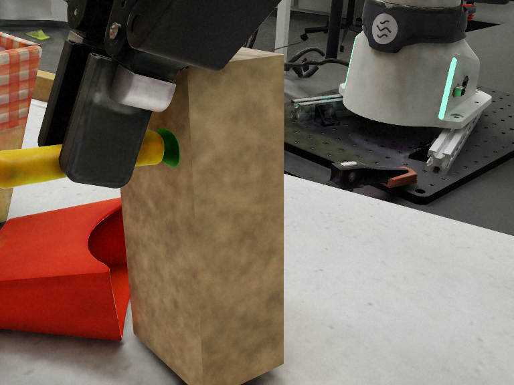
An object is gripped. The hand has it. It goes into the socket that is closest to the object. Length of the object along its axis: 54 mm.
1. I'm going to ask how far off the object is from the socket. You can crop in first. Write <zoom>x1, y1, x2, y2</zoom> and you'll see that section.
<zoom>0, 10, 240, 250</zoom>
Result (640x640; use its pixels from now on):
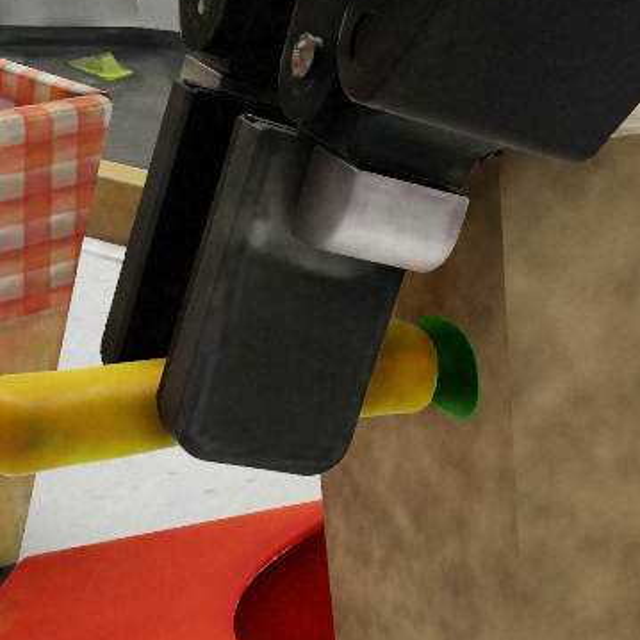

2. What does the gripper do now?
Swing the object's rear end 3° down in the image, pivoting on its leading end. Move the object 1.3 mm down in the image and 1.9 mm towards the camera. Then push it straight in.

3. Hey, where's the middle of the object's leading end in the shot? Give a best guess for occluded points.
[421, 361]

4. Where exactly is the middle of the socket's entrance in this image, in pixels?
[446, 367]

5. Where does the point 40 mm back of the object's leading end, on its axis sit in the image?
[105, 407]

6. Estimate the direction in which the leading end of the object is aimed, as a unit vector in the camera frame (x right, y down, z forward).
[0.80, -0.17, 0.58]

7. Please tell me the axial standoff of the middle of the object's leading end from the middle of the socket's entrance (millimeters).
2.3 mm

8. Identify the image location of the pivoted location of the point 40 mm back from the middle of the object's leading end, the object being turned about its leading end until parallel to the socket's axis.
[107, 425]

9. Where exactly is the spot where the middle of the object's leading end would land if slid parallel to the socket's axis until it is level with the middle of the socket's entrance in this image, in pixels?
[437, 358]

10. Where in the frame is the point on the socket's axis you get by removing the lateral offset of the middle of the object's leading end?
[430, 370]

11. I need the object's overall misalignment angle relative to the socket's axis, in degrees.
3°
